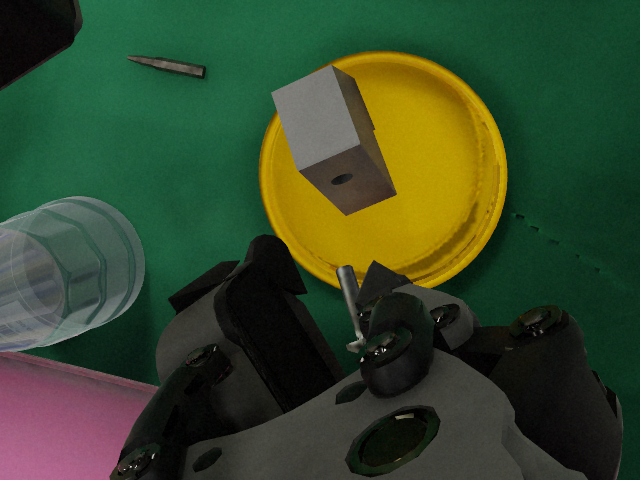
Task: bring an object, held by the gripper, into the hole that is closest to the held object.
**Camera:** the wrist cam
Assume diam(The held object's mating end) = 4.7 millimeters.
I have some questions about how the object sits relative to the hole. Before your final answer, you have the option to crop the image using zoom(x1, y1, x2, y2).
zoom(210, 110, 440, 340)
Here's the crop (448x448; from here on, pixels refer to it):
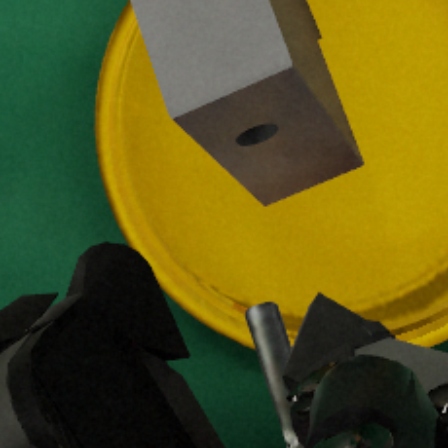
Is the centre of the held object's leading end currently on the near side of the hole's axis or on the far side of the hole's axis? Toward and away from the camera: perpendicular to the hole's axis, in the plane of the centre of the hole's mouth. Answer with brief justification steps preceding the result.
Leading end at [259, 305], hole at [257, 134]
Gap along the axis ≈ 23.1 mm
Pushed straight in, it lands at [209, 158]
Its miss has a component of 6.1 px to the far side
Scale that way ≈ 2.67 px/mm
Offset = 6.1 / 2.67 = 2.3 mm
Final answer: far side
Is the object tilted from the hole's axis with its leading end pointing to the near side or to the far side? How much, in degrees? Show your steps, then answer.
If it were straight, the object would be seen about 74° from end-on
It's seen about 82° from end-on
Its rear end leans 82 - 74 = 8° to the far side, so its leading end points to the near side
Final answer: near side, 8°
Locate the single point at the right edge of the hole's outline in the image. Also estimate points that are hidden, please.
[278, 127]
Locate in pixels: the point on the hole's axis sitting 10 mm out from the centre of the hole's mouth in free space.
[279, 198]
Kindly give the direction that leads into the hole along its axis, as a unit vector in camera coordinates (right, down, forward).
[-0.30, -0.90, 0.31]
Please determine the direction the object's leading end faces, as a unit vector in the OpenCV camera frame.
[-0.31, -0.93, 0.19]
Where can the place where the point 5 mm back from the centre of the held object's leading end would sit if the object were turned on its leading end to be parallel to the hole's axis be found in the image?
[270, 339]
